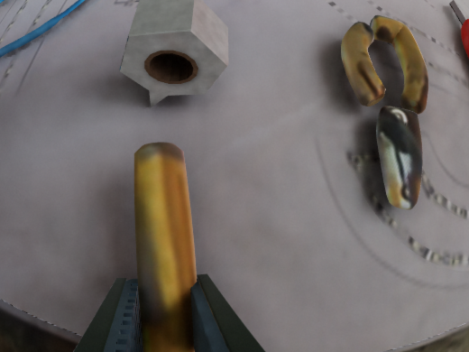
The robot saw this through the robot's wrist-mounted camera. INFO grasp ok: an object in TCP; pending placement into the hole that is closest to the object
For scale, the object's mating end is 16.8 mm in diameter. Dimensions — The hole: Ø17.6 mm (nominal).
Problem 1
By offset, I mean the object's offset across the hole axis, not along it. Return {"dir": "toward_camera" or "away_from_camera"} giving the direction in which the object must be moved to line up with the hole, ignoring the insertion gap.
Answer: {"dir": "away_from_camera"}
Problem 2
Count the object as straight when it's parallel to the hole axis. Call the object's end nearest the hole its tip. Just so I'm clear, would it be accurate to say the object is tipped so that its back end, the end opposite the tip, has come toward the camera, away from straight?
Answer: No
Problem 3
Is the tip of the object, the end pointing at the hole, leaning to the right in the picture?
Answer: No
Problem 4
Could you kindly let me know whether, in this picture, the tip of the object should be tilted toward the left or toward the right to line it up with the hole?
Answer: The tip should be tilted toward the right.
